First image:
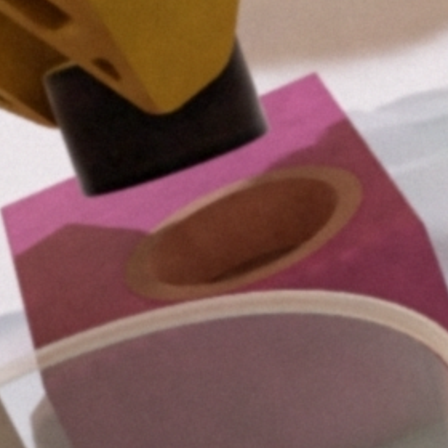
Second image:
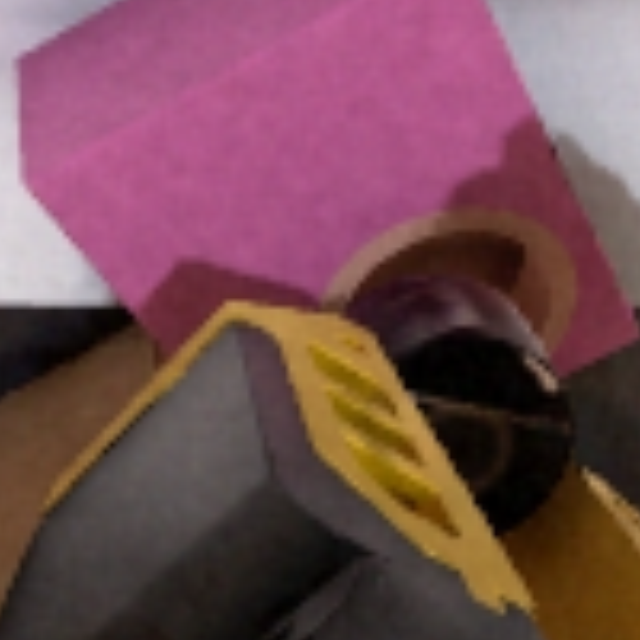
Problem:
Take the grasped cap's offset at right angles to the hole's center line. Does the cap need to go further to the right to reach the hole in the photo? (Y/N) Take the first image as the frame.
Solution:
Y

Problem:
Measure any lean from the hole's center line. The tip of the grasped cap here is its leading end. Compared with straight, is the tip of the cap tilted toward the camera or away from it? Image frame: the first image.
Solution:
The tip is tilted 15.6° toward the camera.

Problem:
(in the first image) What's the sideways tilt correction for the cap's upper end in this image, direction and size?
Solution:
Left, 3.3°

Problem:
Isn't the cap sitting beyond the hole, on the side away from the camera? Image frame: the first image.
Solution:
Yes
